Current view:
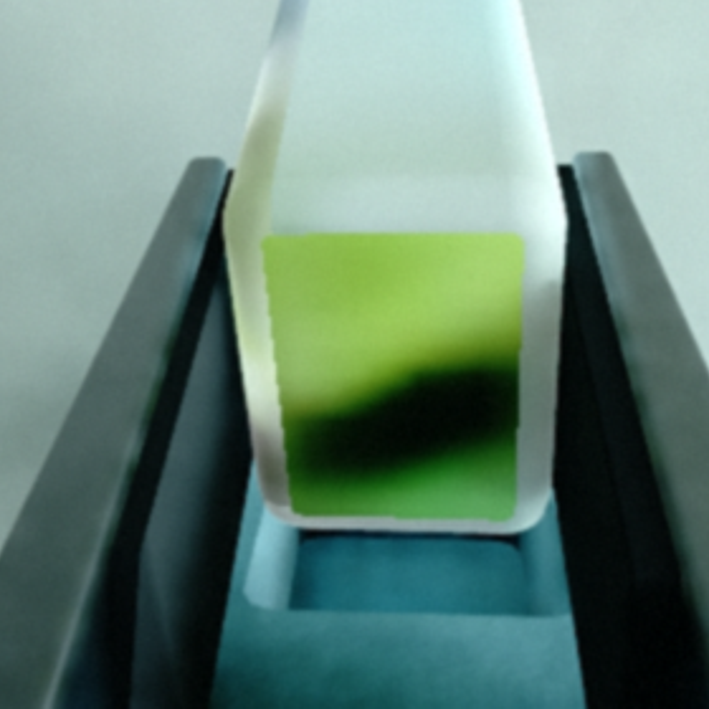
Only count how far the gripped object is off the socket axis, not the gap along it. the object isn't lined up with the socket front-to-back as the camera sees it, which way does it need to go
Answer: back, away from the camera
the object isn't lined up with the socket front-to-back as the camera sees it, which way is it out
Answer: forward, toward the camera
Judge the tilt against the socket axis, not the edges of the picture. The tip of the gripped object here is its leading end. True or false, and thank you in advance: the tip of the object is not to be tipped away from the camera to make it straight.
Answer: True
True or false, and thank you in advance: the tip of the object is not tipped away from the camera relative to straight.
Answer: False
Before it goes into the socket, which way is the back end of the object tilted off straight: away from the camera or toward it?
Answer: The back end is tilted 23° toward the camera.
